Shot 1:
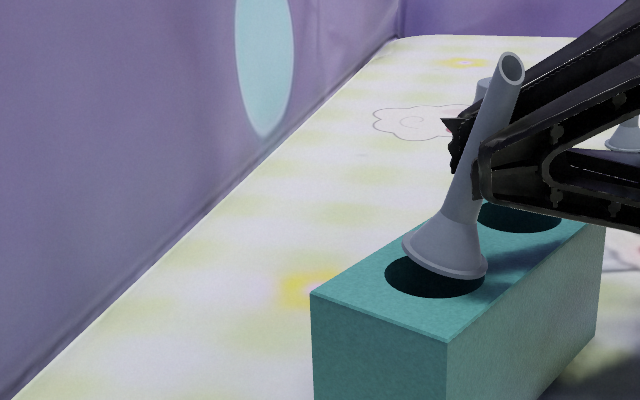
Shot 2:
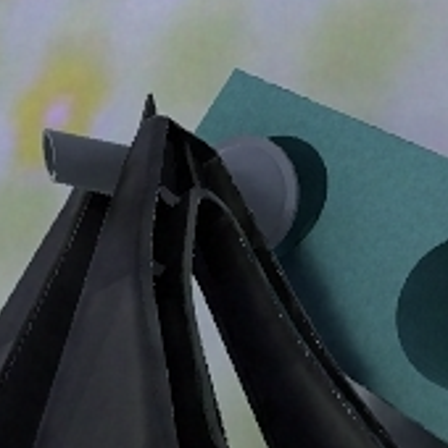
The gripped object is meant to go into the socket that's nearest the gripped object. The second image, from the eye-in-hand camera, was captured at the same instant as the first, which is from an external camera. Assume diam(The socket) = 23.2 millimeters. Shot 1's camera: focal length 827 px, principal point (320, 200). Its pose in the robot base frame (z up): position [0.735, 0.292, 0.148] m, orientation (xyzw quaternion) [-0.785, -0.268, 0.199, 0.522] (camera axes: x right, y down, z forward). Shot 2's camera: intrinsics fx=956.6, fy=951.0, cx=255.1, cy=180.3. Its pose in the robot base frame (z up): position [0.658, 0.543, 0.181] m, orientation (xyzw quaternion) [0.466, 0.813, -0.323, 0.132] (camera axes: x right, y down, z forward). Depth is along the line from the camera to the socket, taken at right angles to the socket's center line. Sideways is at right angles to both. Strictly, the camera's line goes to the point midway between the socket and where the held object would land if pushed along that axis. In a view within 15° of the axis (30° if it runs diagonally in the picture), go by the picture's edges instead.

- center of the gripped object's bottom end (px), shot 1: (443, 255)
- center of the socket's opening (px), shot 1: (434, 274)
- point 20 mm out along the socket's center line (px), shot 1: (435, 194)
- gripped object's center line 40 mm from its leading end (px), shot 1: (502, 93)
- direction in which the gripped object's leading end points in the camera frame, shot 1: [-0.25, 0.89, 0.39]
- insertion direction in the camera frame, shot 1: [0.03, 0.93, 0.38]
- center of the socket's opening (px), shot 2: (265, 197)
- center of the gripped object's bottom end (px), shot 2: (243, 197)
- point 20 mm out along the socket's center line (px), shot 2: (198, 146)
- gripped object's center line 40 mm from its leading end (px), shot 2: (79, 161)
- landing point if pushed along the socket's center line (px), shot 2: (260, 209)
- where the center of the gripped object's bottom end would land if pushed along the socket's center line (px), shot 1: (443, 276)

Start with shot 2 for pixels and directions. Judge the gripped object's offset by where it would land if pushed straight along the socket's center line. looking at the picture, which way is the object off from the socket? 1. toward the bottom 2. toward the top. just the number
1

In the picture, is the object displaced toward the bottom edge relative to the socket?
Yes

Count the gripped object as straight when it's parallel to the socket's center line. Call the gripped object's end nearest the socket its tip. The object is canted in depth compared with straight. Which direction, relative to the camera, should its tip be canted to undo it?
Toward the camera

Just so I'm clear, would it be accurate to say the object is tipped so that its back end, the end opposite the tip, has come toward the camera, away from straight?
Yes

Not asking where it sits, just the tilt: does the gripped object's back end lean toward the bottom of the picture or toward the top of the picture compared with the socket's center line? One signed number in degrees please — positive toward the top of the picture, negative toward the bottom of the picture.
-12.6

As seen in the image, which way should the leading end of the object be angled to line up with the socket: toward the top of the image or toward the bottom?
bottom
